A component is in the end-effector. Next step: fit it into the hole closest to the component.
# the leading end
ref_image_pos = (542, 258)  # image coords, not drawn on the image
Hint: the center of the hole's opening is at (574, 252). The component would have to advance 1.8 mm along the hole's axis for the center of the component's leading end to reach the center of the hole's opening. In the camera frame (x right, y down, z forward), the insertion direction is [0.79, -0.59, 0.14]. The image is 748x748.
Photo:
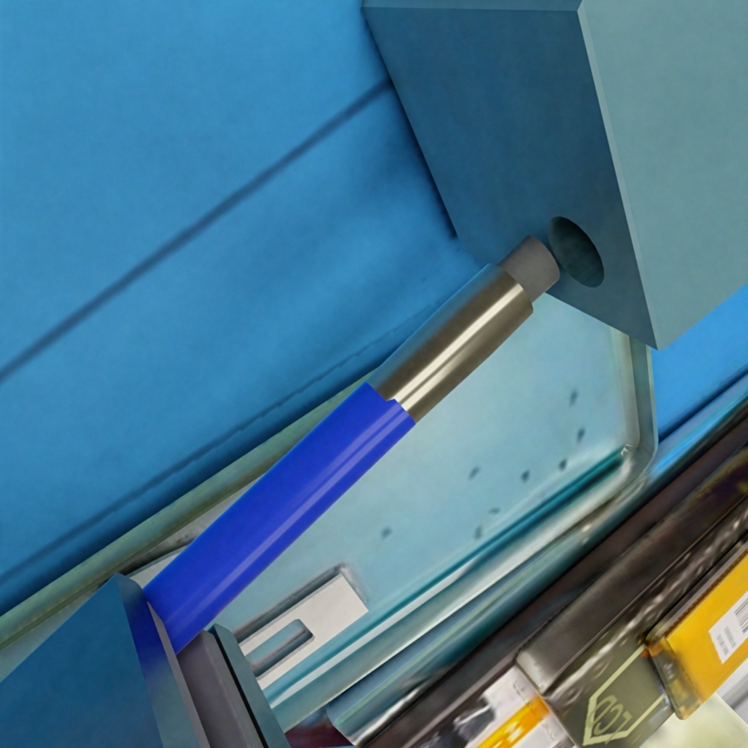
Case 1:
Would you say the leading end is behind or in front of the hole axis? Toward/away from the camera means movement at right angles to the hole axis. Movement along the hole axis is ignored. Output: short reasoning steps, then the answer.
Leading end at (542, 258), hole at (574, 252)
Gap along the axis ≈ 1.8 mm
Pushed straight in, it lands at (552, 250)
Its miss has a component of 16.1 px away from the viewer
Scale that way ≈ 3.55 px/mm
Offset = 16.1 / 3.55 = 4.5 mm
=> Behind
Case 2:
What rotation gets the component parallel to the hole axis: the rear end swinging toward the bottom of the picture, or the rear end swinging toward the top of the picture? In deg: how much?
6 deg up
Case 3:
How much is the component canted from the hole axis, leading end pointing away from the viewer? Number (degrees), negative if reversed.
-3
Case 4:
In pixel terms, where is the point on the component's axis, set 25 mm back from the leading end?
(404, 389)
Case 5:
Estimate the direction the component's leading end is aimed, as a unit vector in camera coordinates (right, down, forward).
[0.73, -0.68, 0.08]
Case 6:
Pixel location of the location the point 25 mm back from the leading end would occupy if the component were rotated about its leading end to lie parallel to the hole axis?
(391, 371)
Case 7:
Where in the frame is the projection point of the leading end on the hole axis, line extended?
(563, 261)
